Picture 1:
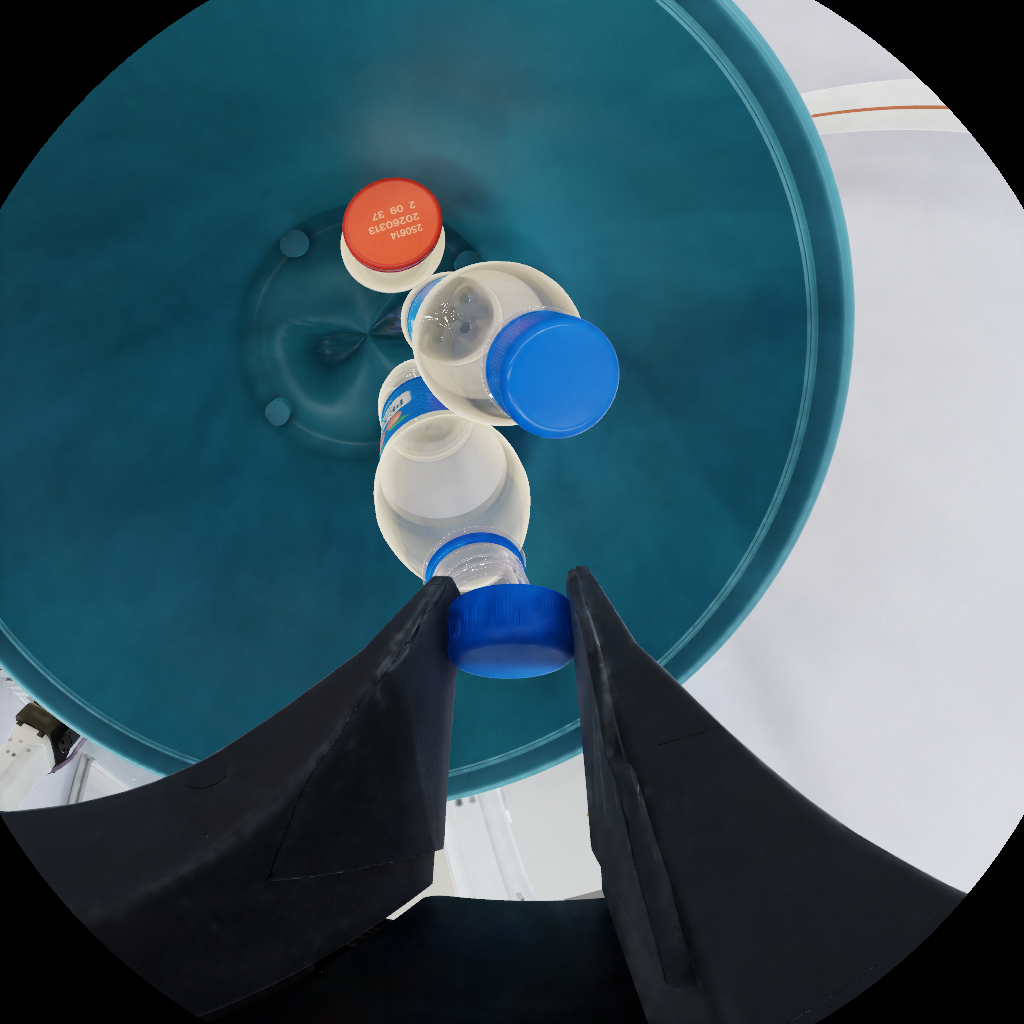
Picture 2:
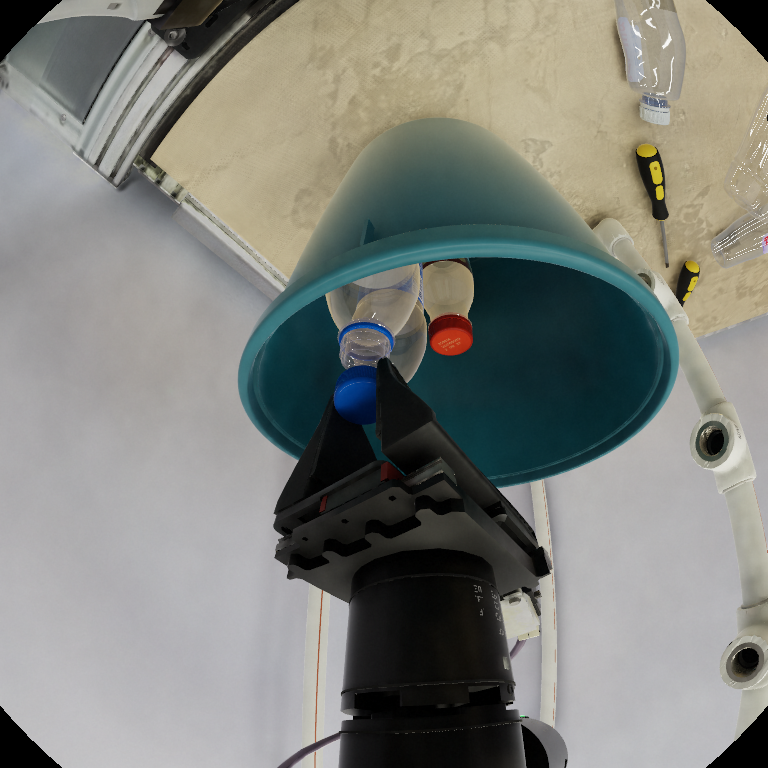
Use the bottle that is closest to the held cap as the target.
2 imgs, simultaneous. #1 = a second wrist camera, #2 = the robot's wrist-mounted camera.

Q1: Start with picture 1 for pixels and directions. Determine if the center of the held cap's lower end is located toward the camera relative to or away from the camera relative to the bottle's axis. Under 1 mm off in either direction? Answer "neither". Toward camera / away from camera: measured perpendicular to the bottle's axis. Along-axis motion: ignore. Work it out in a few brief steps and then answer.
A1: Picture 1: leading end at [510, 613], bottle at [486, 607]
Picture 2: leading end at [363, 389], bottle at [363, 362]
Let g be the gap along the axis, d the offset away from picture 1's camera, and s the offset to the right in picture 1
s ≈ 5.3 mm
In picture 1 it looks 3.4 mm out along the axis: 0.72 g + 0.69 d - 0.02 s = 3.4
In picture 2 it looks 14.1 mm out along the axis: 0.81 g - 0.39 d + 0.44 s = 14.1
Solving: g = 11.3 mm, d = -6.7 mm
Answer: toward
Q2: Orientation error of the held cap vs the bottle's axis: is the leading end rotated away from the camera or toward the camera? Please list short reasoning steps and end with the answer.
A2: If it were straight, the held cap would be seen about 48° from end-on
It's seen about 64° from end-on
Its tail end leans 64 - 48 = 16° away from the camera, so its leading end points toward the camera
Answer: toward
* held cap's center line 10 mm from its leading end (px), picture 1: [511, 651]
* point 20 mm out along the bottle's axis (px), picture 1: [505, 662]
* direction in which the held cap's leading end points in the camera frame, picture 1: [-0.02, -0.77, 0.64]
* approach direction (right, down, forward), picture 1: [-0.27, -0.51, 0.82]
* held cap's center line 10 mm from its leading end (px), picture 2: [363, 400]
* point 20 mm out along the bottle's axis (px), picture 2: [360, 395]
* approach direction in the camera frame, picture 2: [0.05, -0.84, 0.54]
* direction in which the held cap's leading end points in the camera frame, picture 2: [0.00, -0.56, 0.83]
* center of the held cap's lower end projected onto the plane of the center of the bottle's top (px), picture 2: [365, 371]
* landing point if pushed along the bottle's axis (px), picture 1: [499, 584]
